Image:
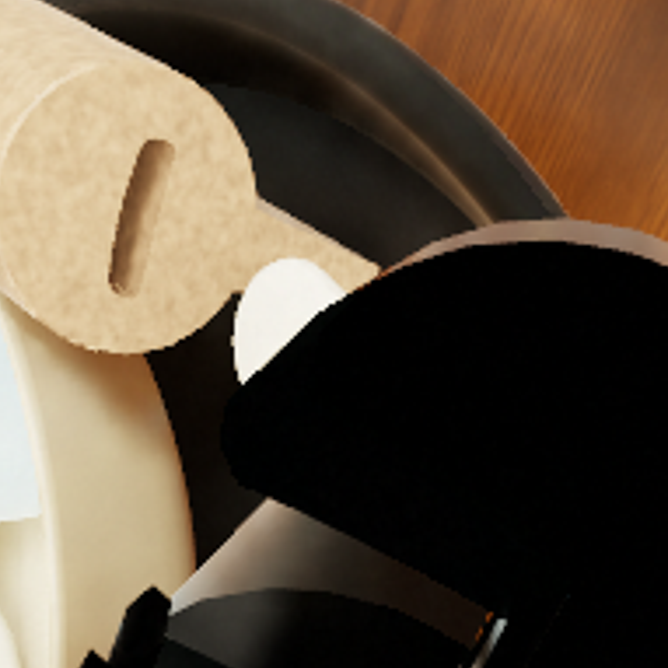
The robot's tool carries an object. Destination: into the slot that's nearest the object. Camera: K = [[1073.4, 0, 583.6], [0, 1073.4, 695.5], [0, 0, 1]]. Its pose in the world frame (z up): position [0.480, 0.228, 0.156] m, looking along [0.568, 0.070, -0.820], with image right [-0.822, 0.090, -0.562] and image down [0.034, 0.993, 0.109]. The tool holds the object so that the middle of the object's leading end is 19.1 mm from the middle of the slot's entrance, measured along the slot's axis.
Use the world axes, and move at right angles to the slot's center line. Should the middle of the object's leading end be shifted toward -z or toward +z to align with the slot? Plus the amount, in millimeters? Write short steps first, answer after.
Move toward the bottom of the picture ≈ -1.3 mm, along [0.55, 0.79, 0.28]
Move away from the viewer ≈ -8.1 mm, along [0.16, 0.23, -0.96]
z: -1.3 × 0.28 + -8.1 × -0.96 = 7.4 mm
Answer: 7.4 mm +z
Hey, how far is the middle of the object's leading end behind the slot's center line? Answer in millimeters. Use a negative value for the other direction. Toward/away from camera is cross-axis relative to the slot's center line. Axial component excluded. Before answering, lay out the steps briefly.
Leading end at (247, 300), slot at (138, 219)
Gap along the axis ≈ 19.1 mm
Pushed straight in, it lands at (175, 253)
Its miss has a component of 49.3 px away from the viewer
Scale that way ≈ 6.11 px/mm
Offset = 49.3 / 6.11 = 8.1 mm
Answer: 8.1
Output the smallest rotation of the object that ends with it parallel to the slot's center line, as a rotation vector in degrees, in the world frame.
[-1, -2, 8]
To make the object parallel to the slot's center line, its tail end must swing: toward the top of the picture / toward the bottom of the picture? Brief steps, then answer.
Leading end at (247, 300)
10 mm back along its center line: (282, 335)
If it were straight, that would be at (288, 327)
The difference has a component of 9.8 px toward the bottom of the picture
At about 6.96 px/mm, that's 9.8 / 6.96 = 1.4 mm
Its tail end leans asin(1.4 / 10) = 8° that way, so its leading end points toward the top of the picture
Answer: up
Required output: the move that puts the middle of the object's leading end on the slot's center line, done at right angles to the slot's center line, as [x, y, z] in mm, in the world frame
[-2.0, -2.9, 7.4]
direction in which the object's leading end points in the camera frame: [-0.64, -0.65, 0.40]
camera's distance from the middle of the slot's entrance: 18.8 cm
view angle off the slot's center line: 34 degrees
